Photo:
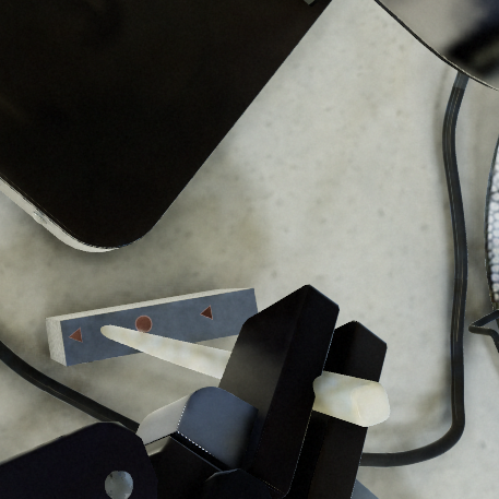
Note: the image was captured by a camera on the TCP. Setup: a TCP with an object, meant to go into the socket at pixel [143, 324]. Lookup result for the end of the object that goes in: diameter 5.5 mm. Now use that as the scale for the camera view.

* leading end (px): (103, 329)
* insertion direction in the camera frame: [-0.22, 0.13, 0.97]
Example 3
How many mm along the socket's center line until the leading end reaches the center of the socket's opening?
Hard to tell when looking along the axis: probably 0 to 23 mm. A look from the side would settle it.
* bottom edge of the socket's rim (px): (143, 331)
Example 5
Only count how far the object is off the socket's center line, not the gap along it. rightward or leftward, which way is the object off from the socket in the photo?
leftward
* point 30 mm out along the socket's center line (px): (162, 326)
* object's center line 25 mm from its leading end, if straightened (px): (116, 331)
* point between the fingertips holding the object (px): (313, 330)
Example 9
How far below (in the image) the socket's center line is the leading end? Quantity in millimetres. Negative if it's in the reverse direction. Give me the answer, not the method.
1.9
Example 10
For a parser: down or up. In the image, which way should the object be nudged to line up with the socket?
up
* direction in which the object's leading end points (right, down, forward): [-0.19, 0.11, 0.97]
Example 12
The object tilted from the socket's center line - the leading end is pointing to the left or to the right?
right
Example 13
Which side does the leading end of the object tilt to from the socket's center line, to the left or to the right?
right
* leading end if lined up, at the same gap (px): (150, 324)
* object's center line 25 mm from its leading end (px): (114, 332)
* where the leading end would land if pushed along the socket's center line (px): (97, 328)
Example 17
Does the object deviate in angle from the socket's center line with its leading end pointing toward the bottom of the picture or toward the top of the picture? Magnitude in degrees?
1° up
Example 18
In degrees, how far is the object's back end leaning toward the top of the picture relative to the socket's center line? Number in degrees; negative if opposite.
-1
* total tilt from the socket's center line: 2°
